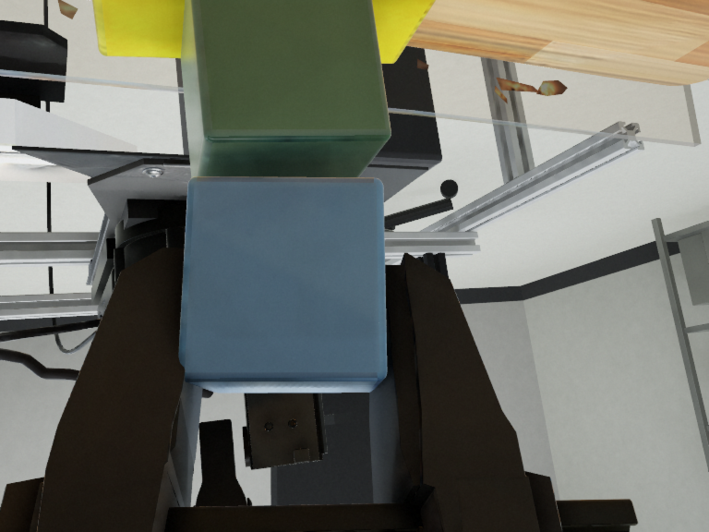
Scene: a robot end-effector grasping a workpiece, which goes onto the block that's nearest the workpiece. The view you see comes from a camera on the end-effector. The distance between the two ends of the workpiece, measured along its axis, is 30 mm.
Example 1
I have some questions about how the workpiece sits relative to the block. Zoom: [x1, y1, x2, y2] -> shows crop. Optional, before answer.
[120, 50, 490, 420]
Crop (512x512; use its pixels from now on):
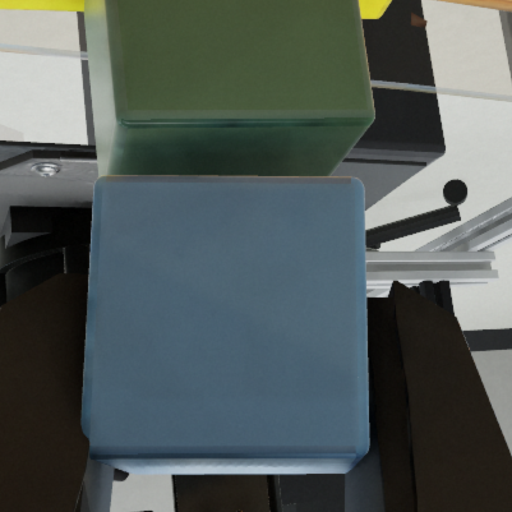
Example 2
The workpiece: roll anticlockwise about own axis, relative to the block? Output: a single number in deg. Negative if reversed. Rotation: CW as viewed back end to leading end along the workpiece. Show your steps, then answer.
Across its leading end, its midline runs from (115, 215) to (356, 216)
Matched to the block, that would run from (114, 205) to (351, 225)
So it's rolled about 14° anticlockwise
Final answer: 14
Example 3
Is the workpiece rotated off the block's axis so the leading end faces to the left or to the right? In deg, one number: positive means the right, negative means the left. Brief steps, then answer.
Leading end at (236, 216)
30 mm back along its center line: (232, 467)
If it were straight, that would be at (265, 465)
The difference has a component of 33.5 px to the left
At about 8.81 px/mm, that's 33.5 / 8.81 = 3.8 mm
Its back end leans asin(3.8 / 30) = 7° that way, so its leading end points to the right
Final answer: 7
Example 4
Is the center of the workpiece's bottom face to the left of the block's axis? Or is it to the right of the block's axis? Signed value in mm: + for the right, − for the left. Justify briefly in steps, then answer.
Leading end at (236, 216), block at (229, 171)
Gap along the axis ≈ 5.8 mm
Pushed straight on, it lands at (231, 170)
Its miss has a component of 1.8 px to the right
Scale that way ≈ 8.2 px/mm
Offset = 1.8 / 8.2 = 0.2 mm
Final answer: 0.2
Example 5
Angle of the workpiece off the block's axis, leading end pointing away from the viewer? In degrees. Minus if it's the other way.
1
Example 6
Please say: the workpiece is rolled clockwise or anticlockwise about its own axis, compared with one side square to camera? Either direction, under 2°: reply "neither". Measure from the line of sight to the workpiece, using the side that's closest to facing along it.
Anticlockwise
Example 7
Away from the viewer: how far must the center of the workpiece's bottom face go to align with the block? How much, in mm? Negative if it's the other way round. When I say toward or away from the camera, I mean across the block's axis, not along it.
0.1
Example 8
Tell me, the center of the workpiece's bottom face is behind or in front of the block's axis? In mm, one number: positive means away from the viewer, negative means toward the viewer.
-0.1
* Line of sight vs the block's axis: 70°
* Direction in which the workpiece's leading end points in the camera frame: [0.00, -0.97, 0.24]
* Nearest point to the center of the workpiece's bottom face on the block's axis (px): (234, 216)
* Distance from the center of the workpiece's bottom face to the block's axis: 0.2 mm
